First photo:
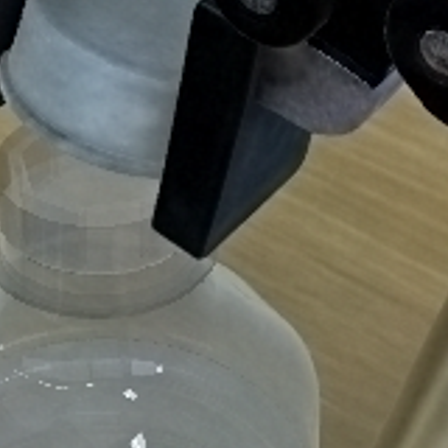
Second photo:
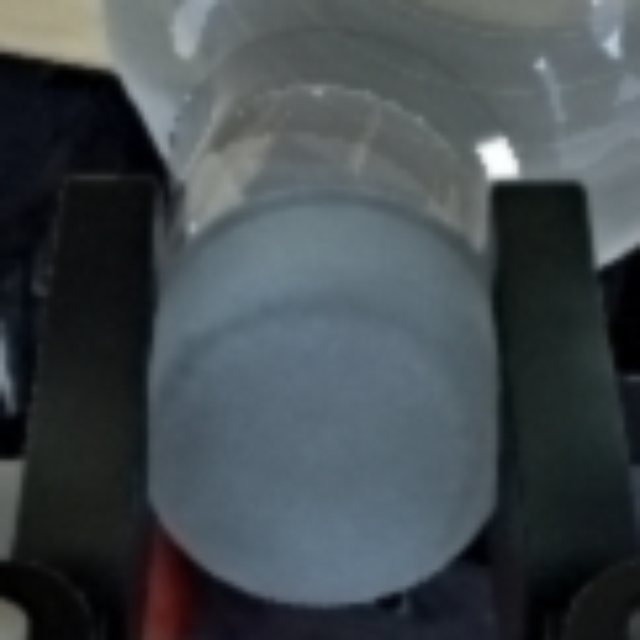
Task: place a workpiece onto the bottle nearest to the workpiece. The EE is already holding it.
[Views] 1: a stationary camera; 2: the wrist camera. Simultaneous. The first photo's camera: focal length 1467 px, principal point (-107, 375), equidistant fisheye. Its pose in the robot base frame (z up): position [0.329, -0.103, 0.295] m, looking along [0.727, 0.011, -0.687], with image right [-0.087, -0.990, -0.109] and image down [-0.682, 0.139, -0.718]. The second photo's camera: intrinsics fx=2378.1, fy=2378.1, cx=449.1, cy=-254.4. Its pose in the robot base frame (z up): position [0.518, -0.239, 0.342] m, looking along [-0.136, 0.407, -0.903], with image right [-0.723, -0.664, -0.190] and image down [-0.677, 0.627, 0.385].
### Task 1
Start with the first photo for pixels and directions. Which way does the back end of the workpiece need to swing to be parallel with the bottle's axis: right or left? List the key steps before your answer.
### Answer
Leading end at (118, 99)
10 mm back along its center line: (142, 28)
If it were straight, that would be at (117, 25)
The difference has a component of 25.7 px right
At about 8.95 px/mm, that's 25.7 / 8.95 = 2.9 mm
Its back end leans asin(2.9 / 10) = 17° that way, so its leading end points left
Final answer: left

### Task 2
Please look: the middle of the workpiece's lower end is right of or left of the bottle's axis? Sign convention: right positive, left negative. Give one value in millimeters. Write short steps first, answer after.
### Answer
Leading end at (118, 99), bottle at (97, 160)
Gap along the axis ≈ 10.3 mm
Pushed straight on, it lands at (120, 171)
Its miss has a component of 22.6 px right
Scale that way ≈ 8.29 px/mm
Offset = 22.6 / 8.29 = 2.7 mm
Final answer: 2.7

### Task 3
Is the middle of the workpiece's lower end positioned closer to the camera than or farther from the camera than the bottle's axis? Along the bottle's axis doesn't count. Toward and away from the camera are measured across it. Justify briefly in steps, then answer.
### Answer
The first photo: leading end at (118, 99), bottle at (97, 160)
The second photo: leading end at (325, 361), bottle at (311, 272)
Let g be the gap along the axis, d the offset away from the first photo's camera, and s the offset to the right in the first photo
s ≈ 2.7 mm
In the first photo it looks 6.9 mm out along the axis: 0.81 g + 0.58 d - 0.01 s = 6.9
In the second photo it looks 5.6 mm out along the axis: 0.62 g - 0.43 d - 0.66 s = 5.6
Solving: g = 10.3 mm, d = -2.4 mm
Final answer: closer

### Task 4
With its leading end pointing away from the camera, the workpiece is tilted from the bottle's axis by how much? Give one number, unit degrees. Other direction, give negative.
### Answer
1

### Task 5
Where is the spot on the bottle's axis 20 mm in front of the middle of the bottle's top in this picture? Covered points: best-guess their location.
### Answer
(92, 17)

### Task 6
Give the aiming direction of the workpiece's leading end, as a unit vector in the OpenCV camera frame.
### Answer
[-0.18, 0.68, 0.71]

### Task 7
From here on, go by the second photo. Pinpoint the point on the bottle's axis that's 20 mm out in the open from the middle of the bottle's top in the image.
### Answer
(243, 436)

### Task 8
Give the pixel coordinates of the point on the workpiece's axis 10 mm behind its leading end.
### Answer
(325, 430)

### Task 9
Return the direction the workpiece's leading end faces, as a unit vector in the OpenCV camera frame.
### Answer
[-0.05, -0.24, 0.97]

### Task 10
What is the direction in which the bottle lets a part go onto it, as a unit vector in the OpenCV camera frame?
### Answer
[0.19, -0.38, 0.90]

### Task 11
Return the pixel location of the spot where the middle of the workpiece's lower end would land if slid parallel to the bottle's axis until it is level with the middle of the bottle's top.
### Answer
(356, 280)

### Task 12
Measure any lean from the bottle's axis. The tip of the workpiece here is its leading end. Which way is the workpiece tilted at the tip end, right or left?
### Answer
Left

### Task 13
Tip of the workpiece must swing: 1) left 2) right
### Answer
2
